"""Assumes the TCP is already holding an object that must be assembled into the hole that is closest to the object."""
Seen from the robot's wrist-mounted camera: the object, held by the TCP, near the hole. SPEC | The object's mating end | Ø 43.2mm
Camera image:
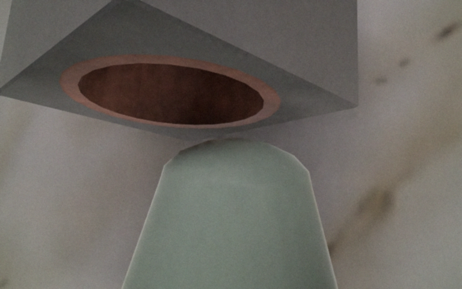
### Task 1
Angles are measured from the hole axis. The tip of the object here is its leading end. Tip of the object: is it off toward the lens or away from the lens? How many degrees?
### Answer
Toward the lens, 10°

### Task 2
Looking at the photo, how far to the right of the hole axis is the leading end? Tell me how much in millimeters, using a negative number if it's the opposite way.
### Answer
16

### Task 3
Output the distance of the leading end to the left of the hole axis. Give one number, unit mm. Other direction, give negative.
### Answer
-16

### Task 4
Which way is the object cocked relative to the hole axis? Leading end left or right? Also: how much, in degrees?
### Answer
1 degree left

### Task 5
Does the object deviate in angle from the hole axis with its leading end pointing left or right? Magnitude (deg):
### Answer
1 degree left
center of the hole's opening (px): (173, 100)
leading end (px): (238, 138)
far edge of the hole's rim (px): (177, 124)
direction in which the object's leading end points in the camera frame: [0.06, -1.00, 0.04]
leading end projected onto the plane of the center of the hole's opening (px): (240, 104)
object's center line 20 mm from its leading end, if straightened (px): (234, 222)
